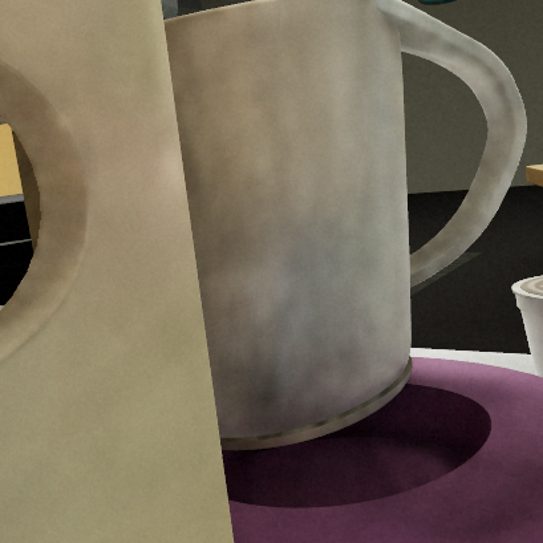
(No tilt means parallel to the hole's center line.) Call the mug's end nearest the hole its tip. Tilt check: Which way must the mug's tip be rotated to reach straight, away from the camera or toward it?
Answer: The tip must be rotated 5° toward the camera.
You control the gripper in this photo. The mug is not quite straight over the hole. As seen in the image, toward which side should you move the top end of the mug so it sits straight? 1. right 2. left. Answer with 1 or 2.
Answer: 1
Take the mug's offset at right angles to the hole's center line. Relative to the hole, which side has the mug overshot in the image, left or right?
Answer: Left
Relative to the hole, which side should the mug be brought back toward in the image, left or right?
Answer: Right
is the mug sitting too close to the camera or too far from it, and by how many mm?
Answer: too far from the camera, 27 mm
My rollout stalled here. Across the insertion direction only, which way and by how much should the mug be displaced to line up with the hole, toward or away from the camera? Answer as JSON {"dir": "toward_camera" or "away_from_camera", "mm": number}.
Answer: {"dir": "toward_camera", "mm": 27}
